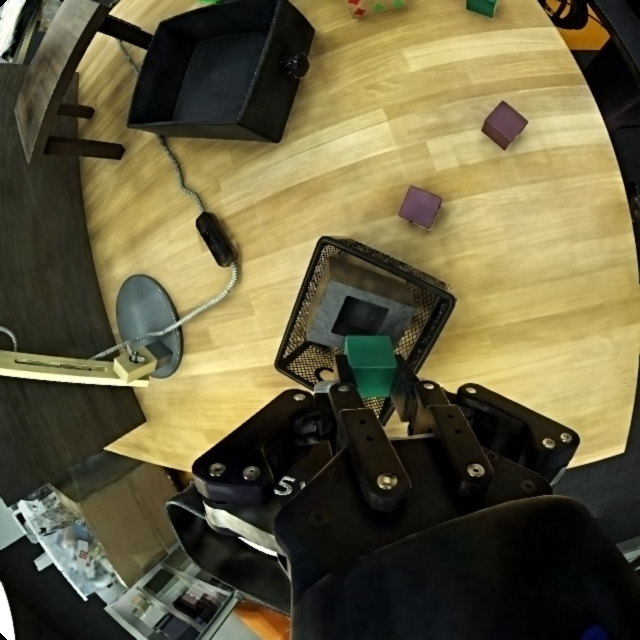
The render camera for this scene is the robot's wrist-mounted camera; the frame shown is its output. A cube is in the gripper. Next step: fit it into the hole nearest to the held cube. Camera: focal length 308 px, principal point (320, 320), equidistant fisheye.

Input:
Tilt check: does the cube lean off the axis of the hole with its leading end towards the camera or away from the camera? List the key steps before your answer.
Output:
Leading end at (365, 351)
20 mm back along its center line: (369, 376)
If it were straight, that would be at (369, 373)
The difference has a component of 2.6 px away from the camera
At about 1.34 px/mm, that's 2.6 / 1.34 = 1.9 mm
Its back end leans asin(1.9 / 20) = 5° that way, so its leading end points towards the camera
=> towards

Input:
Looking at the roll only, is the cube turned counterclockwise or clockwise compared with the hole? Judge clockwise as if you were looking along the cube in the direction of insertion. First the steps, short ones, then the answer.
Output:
Across its leading end, its midline runs from (344, 350) to (386, 351)
Matched to the hole, that would run from (345, 346) to (384, 355)
So it's rolled about 17° counterclockwise
=> counterclockwise

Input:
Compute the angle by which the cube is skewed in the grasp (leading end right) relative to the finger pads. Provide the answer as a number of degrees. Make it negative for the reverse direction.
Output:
0

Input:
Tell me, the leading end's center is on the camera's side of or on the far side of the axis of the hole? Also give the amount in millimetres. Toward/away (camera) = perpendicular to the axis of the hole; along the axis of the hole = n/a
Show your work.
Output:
Leading end at (365, 351), hole at (359, 321)
Gap along the axis ≈ 11.0 mm
Pushed straight in, it lands at (363, 340)
Its miss has a component of 19.5 px away from the camera
Scale that way ≈ 1.35 px/mm
Offset = 19.5 / 1.35 = 14.4 mm
=> 14.4 mm to the far side

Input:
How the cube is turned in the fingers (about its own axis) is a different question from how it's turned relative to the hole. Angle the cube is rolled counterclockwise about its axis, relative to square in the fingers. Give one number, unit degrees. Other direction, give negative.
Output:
0

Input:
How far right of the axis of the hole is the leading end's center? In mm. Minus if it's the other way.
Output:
0.2
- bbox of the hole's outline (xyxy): [330, 295, 389, 344]
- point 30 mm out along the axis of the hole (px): (365, 352)
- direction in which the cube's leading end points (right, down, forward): [-0.01, -0.61, 0.79]
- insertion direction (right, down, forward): [0.01, -0.53, 0.85]
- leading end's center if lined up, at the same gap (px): (361, 331)
